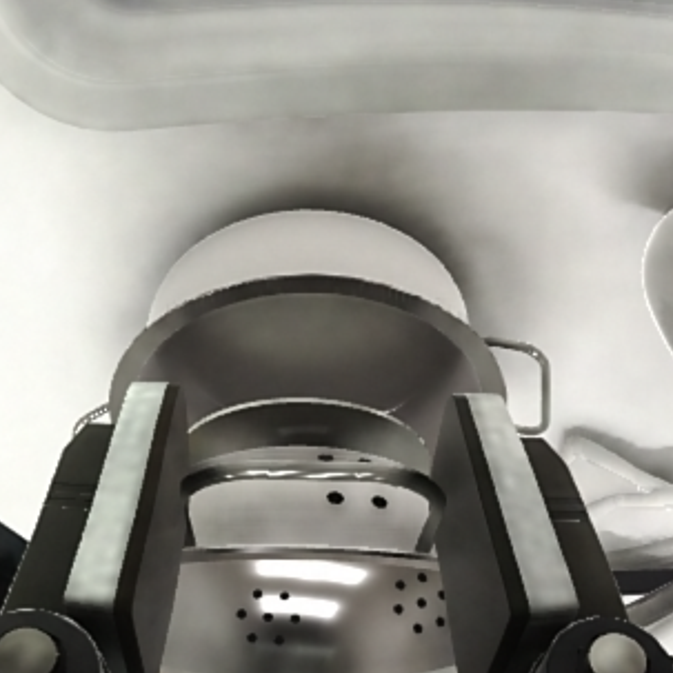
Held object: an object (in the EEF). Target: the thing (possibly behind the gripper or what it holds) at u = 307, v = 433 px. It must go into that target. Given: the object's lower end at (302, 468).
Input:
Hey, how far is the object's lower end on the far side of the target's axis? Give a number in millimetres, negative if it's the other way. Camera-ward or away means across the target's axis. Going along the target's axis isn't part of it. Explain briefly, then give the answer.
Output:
Leading end at (302, 468), target at (307, 433)
Gap along the axis ≈ 18.7 mm
Pushed straight in, it lands at (303, 405)
Its miss has a component of 27.5 px toward the camera
Scale that way ≈ 2.63 px/mm
Offset = 27.5 / 2.63 = 10.5 mm
Answer: -10.5
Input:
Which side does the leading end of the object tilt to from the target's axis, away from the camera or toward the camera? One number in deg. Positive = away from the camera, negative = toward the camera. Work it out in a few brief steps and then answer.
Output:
If it were straight, the object would be seen about 54° from end-on
It's seen about 61° from end-on
Its back end leans 61 - 54 = 7° away from the camera, so its leading end points toward the camera
Answer: -7
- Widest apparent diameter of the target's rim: 359 px
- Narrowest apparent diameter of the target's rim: 233 px
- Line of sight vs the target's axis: 51°
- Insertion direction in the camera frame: [0.02, -0.65, 0.76]
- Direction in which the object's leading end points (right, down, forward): [0.02, -0.74, 0.67]
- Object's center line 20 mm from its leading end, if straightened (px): (301, 545)
